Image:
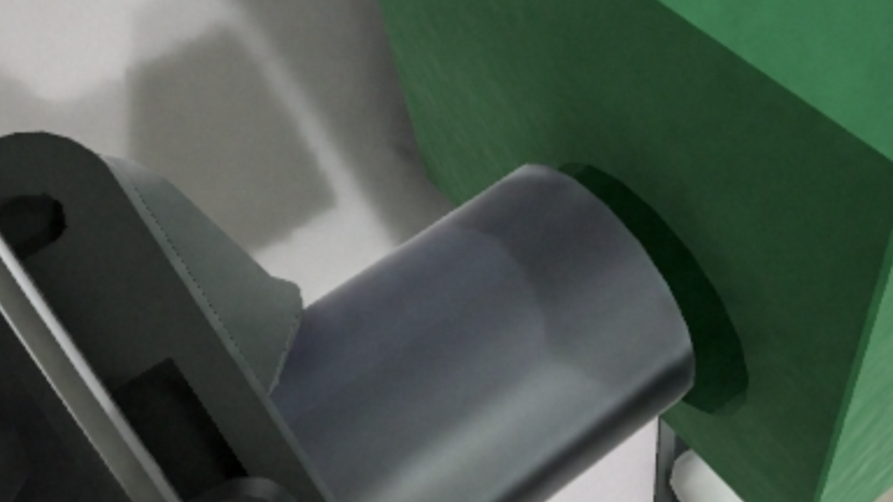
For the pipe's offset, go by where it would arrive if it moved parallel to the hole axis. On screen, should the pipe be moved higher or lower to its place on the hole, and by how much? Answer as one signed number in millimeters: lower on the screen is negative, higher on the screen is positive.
-4.7 mm
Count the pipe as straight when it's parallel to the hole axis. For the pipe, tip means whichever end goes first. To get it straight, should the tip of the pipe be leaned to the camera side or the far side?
Lean it 2.5° to the camera side.
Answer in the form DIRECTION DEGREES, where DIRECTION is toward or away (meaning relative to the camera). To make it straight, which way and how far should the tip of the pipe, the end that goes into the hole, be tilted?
toward 2.5
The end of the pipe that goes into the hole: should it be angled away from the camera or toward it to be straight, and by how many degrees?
Toward the camera, 2.5°
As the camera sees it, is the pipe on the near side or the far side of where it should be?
the near side
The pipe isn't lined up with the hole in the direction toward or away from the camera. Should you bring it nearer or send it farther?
Farther
